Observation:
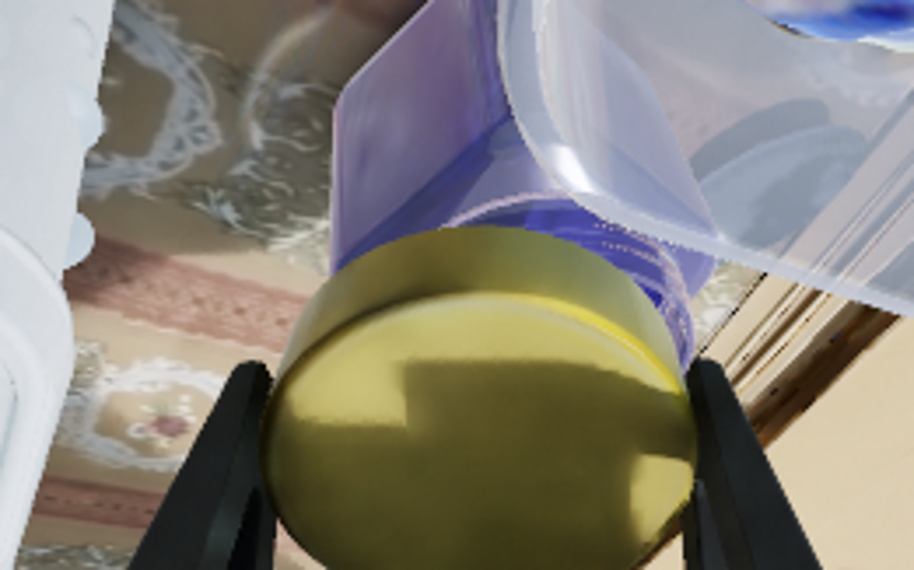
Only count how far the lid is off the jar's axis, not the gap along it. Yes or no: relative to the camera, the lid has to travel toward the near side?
No
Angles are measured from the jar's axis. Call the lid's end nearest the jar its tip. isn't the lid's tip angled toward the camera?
no
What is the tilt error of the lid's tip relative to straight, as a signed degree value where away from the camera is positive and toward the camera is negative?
+14°
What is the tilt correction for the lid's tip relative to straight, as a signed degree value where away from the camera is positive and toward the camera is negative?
-14°
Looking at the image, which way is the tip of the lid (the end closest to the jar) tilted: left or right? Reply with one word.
right
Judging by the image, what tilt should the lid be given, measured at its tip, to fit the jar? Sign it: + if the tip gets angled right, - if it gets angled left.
-5°
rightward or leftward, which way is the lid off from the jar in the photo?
leftward
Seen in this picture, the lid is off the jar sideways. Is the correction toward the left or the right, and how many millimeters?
Toward the right, 11.6 mm
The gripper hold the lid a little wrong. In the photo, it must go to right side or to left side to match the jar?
Right side
